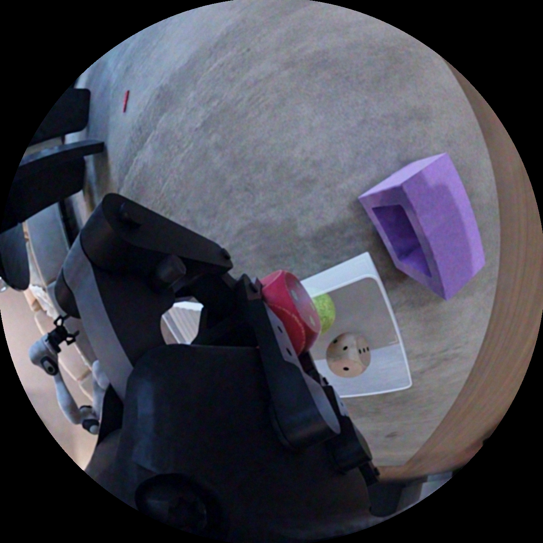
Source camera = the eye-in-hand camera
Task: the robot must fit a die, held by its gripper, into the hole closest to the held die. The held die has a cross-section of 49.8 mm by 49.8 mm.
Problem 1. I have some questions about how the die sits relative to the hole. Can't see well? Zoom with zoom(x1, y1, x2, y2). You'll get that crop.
zoom(220, 130, 520, 430)
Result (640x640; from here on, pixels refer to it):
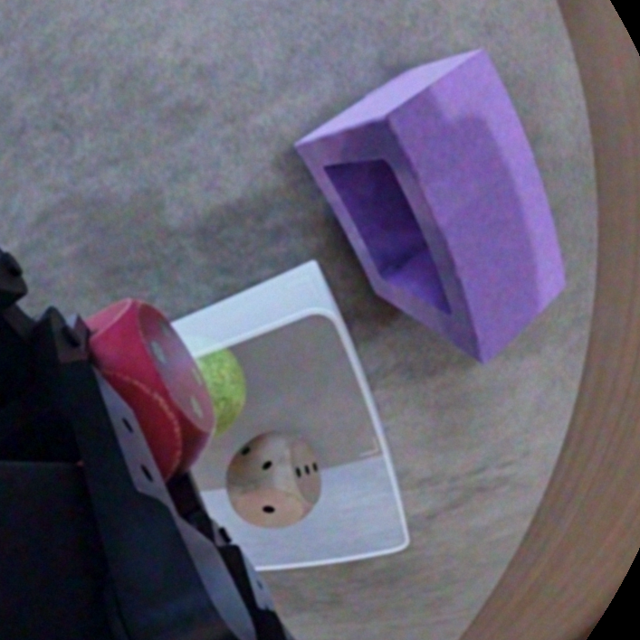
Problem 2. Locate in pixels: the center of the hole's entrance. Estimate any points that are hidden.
(384, 231)
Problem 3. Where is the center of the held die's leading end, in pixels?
(180, 365)
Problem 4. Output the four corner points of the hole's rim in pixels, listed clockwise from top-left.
(321, 165), (386, 158), (453, 317), (380, 278)
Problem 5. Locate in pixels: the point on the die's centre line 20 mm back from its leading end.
(127, 393)
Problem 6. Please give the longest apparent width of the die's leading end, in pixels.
157 px
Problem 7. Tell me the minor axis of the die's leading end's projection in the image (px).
41 px
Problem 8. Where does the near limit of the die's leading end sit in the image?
(159, 377)
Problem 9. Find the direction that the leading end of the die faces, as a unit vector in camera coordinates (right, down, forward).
[0.80, -0.51, -0.32]
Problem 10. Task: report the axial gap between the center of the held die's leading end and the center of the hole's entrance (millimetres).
83 mm
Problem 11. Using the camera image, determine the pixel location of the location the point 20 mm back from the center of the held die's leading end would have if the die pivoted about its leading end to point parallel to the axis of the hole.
(128, 395)
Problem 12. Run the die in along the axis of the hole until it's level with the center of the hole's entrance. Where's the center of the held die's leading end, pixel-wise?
(399, 220)
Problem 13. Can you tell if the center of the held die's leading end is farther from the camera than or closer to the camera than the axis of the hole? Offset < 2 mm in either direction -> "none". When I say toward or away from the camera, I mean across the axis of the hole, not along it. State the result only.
closer
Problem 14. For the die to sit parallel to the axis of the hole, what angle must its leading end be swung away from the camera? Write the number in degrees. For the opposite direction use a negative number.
1.3
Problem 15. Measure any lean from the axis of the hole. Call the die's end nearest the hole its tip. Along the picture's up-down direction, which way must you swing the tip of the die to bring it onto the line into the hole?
Upward
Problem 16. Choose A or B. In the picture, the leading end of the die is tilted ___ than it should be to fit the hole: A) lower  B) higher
A
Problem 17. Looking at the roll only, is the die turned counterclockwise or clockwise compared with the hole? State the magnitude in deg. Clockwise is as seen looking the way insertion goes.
counterclockwise, 1.5 degrees
